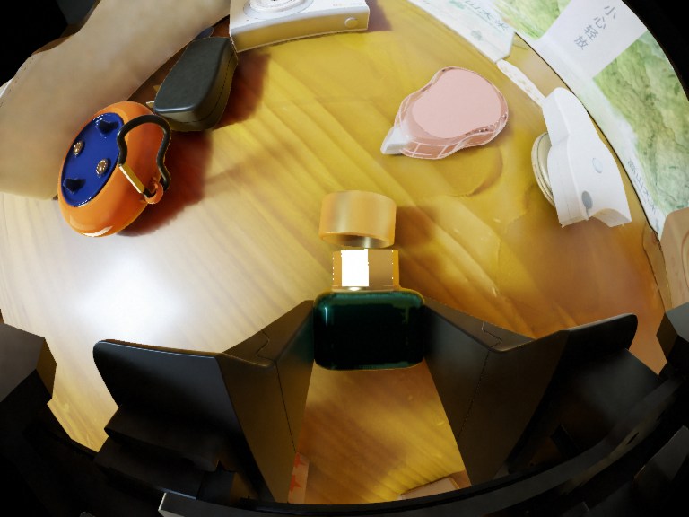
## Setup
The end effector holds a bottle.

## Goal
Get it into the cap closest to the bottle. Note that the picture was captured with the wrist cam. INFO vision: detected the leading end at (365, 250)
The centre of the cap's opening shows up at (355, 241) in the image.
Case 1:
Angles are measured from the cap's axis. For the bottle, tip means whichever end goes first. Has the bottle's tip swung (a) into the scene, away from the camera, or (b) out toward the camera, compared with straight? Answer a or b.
b
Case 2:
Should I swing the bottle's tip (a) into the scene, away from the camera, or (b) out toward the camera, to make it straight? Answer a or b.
a
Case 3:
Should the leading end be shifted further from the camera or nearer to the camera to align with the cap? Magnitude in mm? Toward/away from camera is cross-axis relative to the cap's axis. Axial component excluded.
Hard to tell from this view: probably between 1.0 mm further and 11.0 mm further. I'd look again from closer, or from another side.
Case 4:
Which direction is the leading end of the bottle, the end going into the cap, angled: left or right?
left
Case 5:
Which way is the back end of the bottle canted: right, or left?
It's canted right.
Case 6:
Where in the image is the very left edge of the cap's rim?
(322, 238)
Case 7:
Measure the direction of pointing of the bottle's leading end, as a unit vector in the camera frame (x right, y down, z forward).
[-0.01, -1.00, 0.06]
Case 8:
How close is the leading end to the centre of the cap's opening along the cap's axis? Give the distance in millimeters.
3.7 mm
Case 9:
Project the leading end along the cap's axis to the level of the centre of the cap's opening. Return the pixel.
(366, 241)
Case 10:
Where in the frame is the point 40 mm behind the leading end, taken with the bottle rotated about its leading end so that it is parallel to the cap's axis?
(356, 352)
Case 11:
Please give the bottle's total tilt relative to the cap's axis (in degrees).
7°
